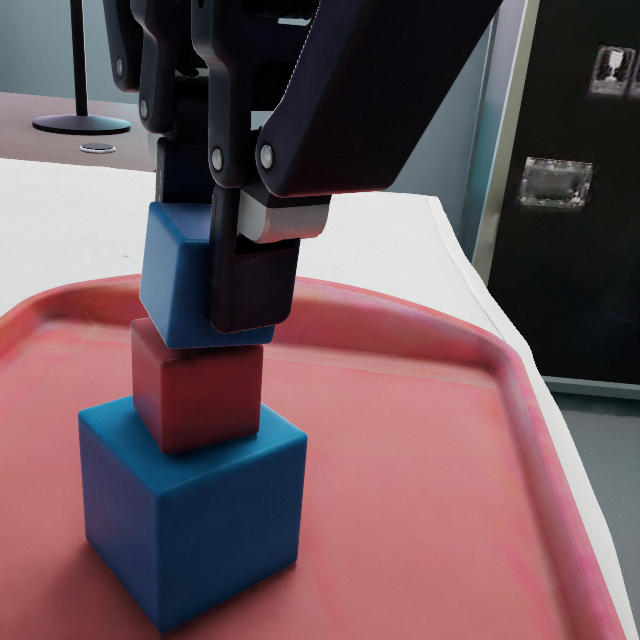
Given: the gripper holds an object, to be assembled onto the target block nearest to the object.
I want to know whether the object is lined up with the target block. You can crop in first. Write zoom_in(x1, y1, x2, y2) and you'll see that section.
zoom_in(60, 240, 360, 540)
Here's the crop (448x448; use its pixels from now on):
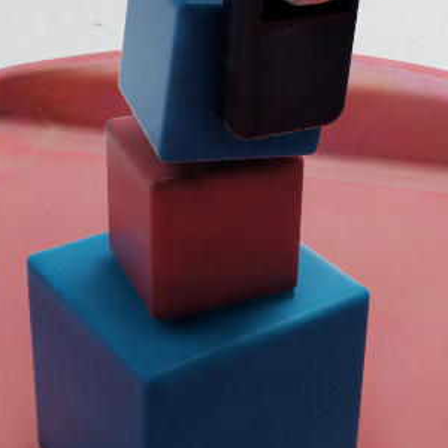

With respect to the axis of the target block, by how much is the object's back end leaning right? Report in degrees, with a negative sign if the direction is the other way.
7

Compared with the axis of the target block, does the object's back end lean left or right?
right

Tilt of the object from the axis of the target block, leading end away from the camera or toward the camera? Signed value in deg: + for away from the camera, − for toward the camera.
3

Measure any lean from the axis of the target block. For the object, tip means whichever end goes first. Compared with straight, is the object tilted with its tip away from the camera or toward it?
It's tilted with its tip away from the camera.

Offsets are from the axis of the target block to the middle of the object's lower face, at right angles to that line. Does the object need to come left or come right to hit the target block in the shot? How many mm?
Left, 2.1 mm

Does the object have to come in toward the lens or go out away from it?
out

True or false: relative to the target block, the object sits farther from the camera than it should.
False

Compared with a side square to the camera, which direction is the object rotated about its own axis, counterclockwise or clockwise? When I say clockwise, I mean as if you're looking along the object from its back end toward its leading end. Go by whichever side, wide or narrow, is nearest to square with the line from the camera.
counterclockwise

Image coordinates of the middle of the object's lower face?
(215, 122)

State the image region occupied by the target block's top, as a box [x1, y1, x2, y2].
[103, 97, 307, 182]

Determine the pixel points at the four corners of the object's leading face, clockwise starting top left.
(115, 88), (260, 85), (318, 157), (159, 166)

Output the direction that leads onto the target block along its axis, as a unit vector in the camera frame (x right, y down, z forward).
[-0.08, 0.91, 0.40]

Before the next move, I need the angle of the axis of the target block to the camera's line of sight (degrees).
65°

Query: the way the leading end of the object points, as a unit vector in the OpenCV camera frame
[-0.21, 0.88, 0.42]

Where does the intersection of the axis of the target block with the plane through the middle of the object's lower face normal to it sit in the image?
(203, 114)

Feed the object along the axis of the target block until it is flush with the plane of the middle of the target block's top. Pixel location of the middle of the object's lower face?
(214, 144)
